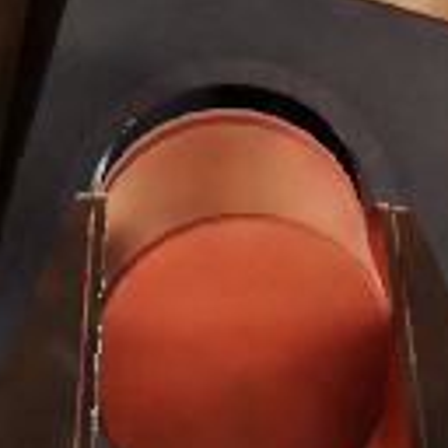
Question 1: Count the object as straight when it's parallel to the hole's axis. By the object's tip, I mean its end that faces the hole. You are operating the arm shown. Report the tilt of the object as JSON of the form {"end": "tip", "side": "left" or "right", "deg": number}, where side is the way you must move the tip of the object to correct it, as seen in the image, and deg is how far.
{"end": "tip", "side": "right", "deg": 2}
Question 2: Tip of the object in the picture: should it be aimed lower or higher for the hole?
lower
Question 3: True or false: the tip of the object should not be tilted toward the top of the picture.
True
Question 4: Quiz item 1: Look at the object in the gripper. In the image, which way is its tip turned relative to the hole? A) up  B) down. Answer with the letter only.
A
